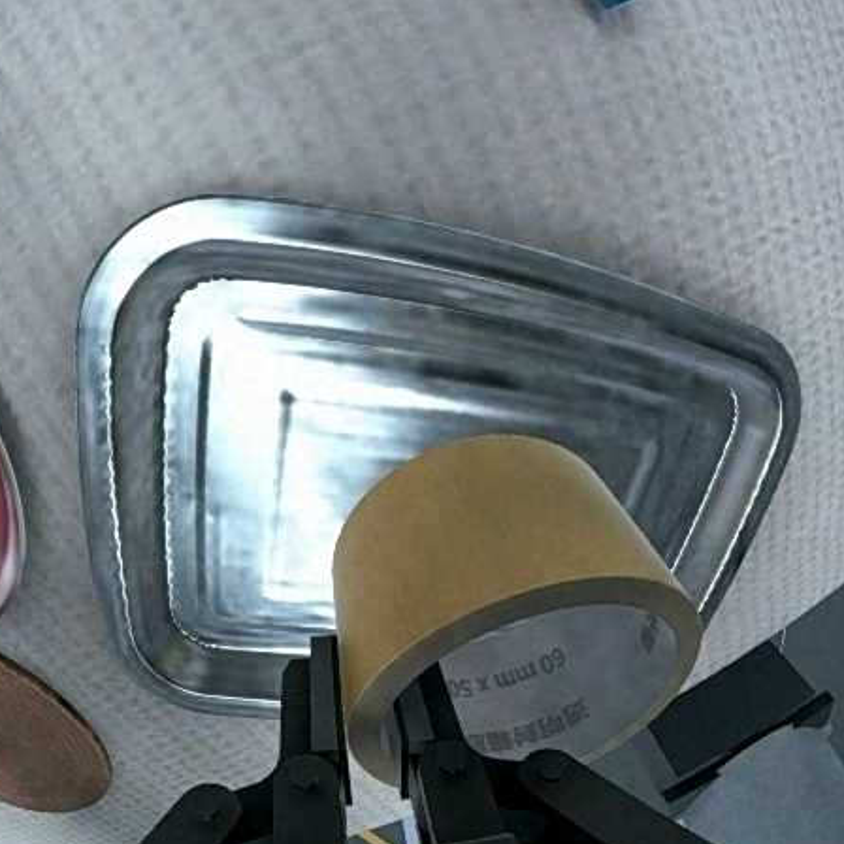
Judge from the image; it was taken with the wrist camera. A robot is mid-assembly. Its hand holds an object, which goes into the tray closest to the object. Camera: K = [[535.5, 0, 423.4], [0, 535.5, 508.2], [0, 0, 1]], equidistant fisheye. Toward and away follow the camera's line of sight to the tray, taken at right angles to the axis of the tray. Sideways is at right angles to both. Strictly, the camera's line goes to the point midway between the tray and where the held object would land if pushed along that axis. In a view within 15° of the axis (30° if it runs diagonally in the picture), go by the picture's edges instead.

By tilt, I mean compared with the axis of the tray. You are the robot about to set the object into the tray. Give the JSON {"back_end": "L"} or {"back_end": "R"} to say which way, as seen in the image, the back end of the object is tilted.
{"back_end": "L"}
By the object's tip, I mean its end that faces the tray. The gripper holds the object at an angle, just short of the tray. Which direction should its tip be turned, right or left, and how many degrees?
Left, 2 degrees
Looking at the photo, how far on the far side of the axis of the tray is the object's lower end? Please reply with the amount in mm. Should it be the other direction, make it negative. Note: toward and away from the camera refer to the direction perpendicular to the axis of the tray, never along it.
-1
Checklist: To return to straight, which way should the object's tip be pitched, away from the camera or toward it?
The tip should be pitched 6° away from the camera.
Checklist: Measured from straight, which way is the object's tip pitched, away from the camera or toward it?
The tip is pitched 6° toward the camera.
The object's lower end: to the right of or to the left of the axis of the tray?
left
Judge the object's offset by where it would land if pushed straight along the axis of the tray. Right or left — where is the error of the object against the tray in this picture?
Left
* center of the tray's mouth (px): (477, 541)
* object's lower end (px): (478, 564)
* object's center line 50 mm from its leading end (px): (529, 693)
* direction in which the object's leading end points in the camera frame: [-0.18, -0.58, 0.80]
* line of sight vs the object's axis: 45 deg
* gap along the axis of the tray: 13 mm
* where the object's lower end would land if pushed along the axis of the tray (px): (468, 542)
